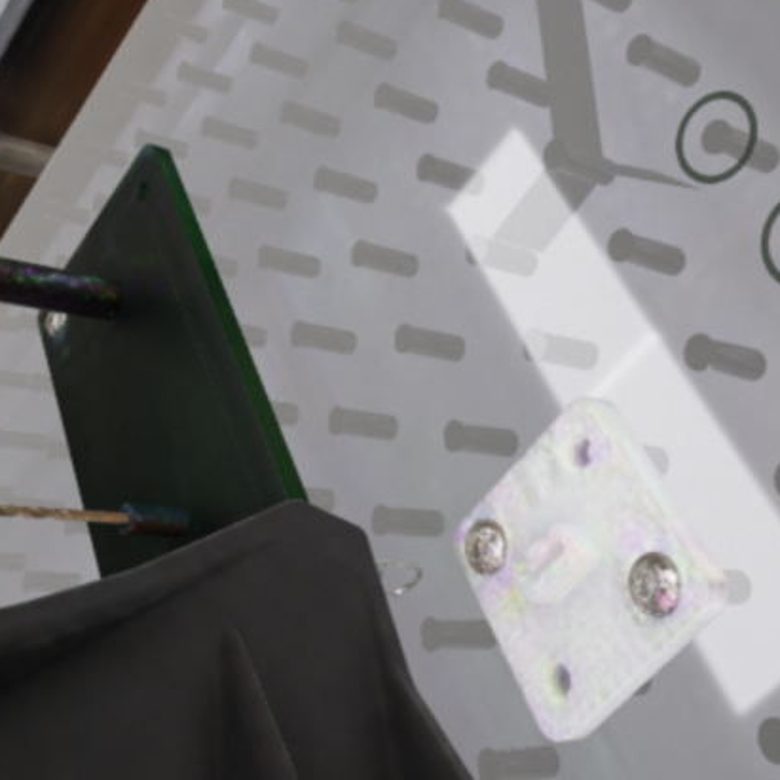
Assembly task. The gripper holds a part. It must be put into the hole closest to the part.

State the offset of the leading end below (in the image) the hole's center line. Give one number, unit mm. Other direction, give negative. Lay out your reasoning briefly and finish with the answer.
Leading end at (418, 580), hole at (542, 562)
Gap along the axis ≈ 28.5 mm
Pushed straight in, it lands at (552, 585)
Its miss has a component of 21.9 px toward the bottom of the picture
Scale that way ≈ 6.77 px/mm
Offset = 21.9 / 6.77 = 3.2 mm
=> 3.2
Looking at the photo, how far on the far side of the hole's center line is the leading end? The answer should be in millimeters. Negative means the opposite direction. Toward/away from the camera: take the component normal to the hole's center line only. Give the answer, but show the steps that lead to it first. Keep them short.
Leading end at (418, 580), hole at (542, 562)
Gap along the axis ≈ 28.5 mm
Pushed straight in, it lands at (552, 585)
Its miss has a component of 10.8 px nearer to the camera
Scale that way ≈ 4.86 px/mm
Offset = 10.8 / 4.86 = 2.2 mm
=> -2.2
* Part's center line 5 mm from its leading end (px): (393, 579)
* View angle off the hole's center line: 42°
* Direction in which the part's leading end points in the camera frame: [0.68, 0.26, 0.68]
